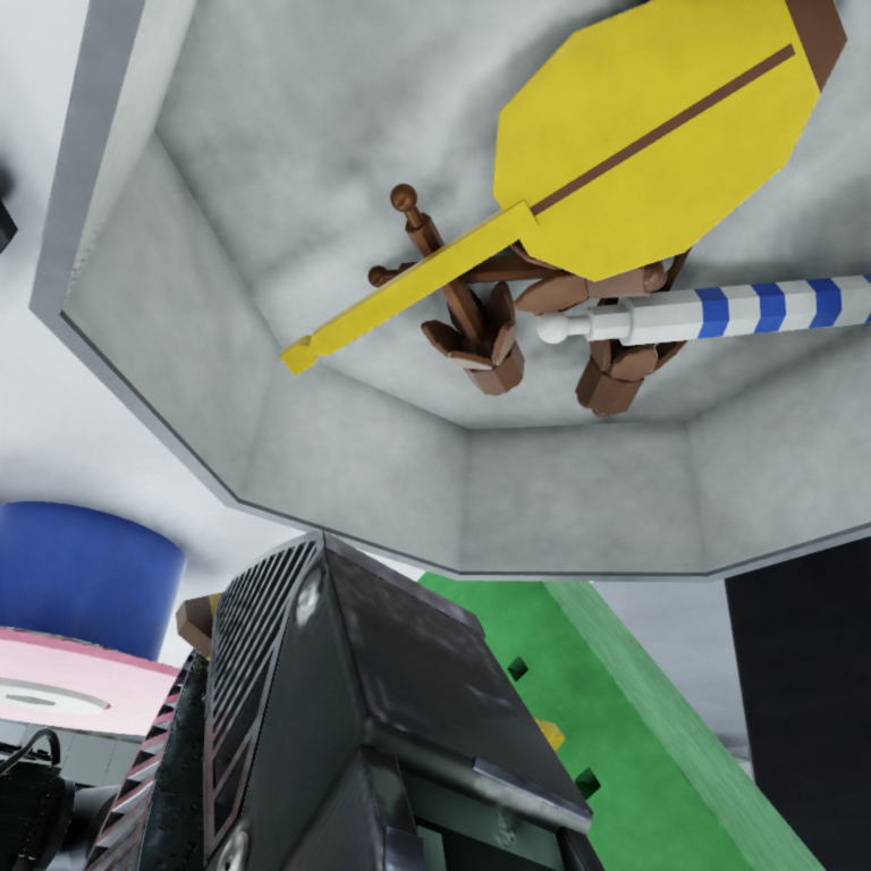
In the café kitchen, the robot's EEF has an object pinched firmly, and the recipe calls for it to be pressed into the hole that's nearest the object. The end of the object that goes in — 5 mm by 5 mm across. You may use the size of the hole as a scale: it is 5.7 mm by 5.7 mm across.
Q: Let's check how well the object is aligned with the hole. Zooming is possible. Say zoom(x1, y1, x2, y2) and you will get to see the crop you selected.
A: zoom(480, 690, 640, 850)
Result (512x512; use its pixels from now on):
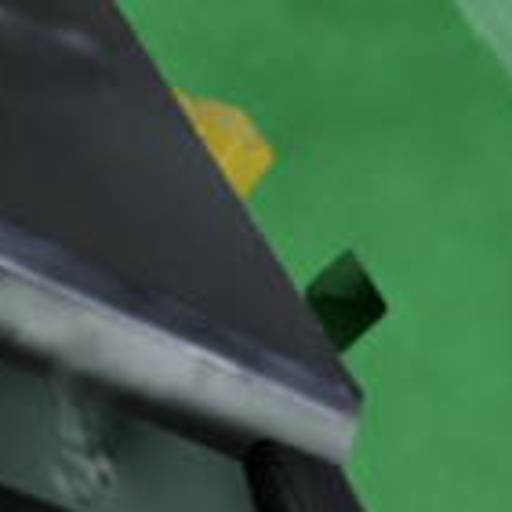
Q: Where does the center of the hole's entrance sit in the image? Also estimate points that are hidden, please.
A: (344, 300)
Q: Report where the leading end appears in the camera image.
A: (241, 157)
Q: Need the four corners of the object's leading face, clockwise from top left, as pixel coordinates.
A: (242, 108), (277, 155), (240, 207), (205, 159)
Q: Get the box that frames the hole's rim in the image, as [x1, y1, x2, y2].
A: [300, 245, 389, 357]
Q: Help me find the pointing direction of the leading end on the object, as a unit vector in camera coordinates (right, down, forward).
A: [0.73, 0.44, 0.52]
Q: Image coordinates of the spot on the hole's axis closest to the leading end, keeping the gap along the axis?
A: (239, 273)
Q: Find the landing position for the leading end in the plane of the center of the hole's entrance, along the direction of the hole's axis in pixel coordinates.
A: (343, 190)
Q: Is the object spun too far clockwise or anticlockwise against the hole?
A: anticlockwise
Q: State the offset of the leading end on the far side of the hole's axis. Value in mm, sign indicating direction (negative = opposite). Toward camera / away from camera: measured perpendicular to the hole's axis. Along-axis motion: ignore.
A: 1.7
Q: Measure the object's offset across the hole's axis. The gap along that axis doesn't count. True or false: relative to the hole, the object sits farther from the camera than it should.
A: True
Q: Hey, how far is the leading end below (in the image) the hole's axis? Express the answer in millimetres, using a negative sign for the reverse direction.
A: -7.8
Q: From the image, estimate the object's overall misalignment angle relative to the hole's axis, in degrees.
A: 7.0
